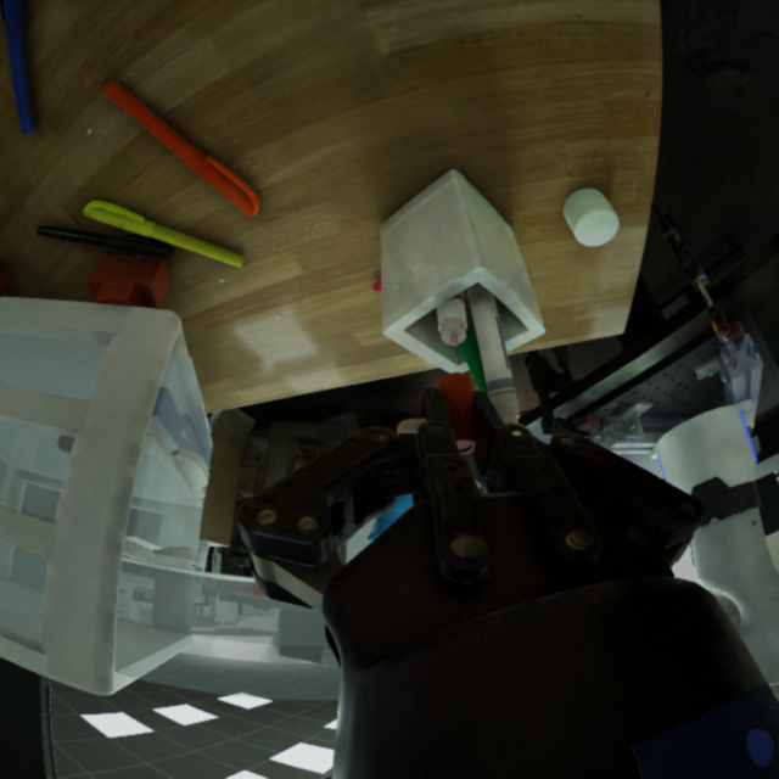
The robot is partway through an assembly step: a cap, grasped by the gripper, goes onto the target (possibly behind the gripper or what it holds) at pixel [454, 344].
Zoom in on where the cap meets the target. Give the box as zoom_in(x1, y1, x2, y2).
zoom_in(400, 300, 560, 460)
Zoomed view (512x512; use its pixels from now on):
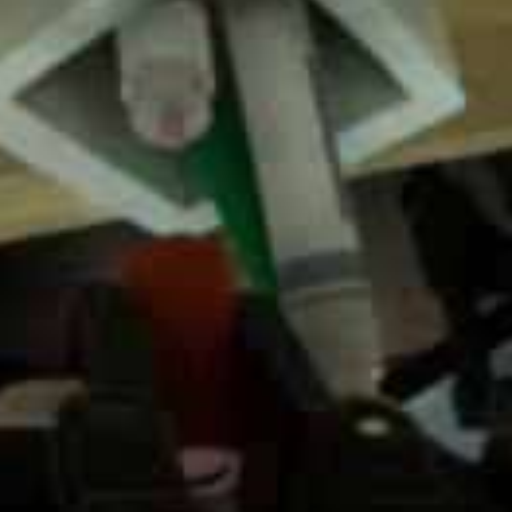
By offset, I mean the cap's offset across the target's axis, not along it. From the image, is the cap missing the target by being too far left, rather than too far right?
Yes
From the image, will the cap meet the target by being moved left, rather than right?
No
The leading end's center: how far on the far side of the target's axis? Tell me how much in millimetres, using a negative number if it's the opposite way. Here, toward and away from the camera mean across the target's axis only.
+3.6
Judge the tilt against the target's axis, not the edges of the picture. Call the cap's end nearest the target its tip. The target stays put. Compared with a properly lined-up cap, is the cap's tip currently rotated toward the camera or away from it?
The tip is rotated 7° away from the camera.
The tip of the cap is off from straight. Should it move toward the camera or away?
toward
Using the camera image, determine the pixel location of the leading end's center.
(174, 267)
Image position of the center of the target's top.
(174, 144)
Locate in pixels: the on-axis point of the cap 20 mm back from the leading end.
(186, 386)
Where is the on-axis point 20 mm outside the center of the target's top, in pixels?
(189, 260)
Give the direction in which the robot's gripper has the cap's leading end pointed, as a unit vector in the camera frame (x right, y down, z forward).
[0.02, -0.80, 0.60]
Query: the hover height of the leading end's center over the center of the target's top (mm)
18.7
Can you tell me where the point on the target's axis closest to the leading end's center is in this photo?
(188, 252)
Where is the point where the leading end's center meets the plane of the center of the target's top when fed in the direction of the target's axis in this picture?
(161, 159)
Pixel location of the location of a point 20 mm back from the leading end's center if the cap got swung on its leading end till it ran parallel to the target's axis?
(188, 395)
